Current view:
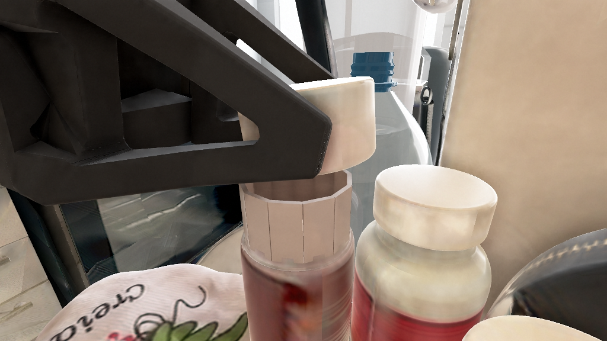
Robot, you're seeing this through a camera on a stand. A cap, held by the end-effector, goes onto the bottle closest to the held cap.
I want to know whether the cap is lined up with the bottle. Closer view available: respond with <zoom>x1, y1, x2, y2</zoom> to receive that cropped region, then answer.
<zoom>180, 30, 430, 280</zoom>
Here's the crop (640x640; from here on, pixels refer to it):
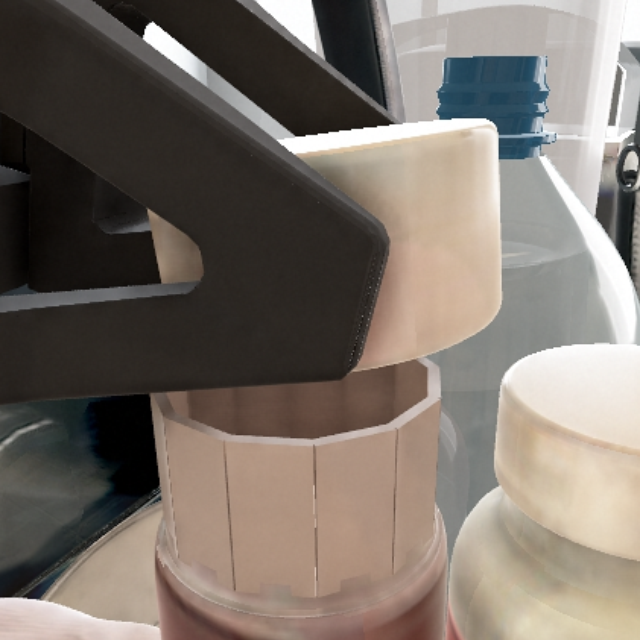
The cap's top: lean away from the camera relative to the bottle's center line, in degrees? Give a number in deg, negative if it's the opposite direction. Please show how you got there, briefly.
If it were straight, the cap would be seen about 71° from end-on
It's seen about 73° from end-on
Its top leans 73 - 71 = 2° away from the camera, so its leading end points towards the camera
Answer: 2
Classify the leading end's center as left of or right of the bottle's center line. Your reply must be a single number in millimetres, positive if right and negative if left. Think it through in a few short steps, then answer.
Leading end at [335, 321], bottle at [296, 375]
Gap along the axis ≈ 4.6 mm
Pushed straight on, it lands at [336, 356]
Its miss has a component of 39.6 px right
Scale that way ≈ 8.19 px/mm
Offset = 39.6 / 8.19 = 4.8 mm
Answer: 4.8
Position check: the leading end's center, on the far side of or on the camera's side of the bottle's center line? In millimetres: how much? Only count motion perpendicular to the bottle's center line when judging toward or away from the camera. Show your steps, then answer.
Leading end at [335, 321], bottle at [296, 375]
Gap along the axis ≈ 4.6 mm
Pushed straight on, it lands at [336, 356]
Its miss has a component of 18.8 px away from the camera
Scale that way ≈ 3.14 px/mm
Offset = 18.8 / 3.14 = 6.0 mm
Answer: 6.0 mm to the far side
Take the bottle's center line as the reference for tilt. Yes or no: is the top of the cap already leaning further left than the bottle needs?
yes
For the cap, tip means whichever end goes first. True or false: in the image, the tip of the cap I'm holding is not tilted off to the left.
True
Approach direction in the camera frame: [0.01, 0.93, 0.38]
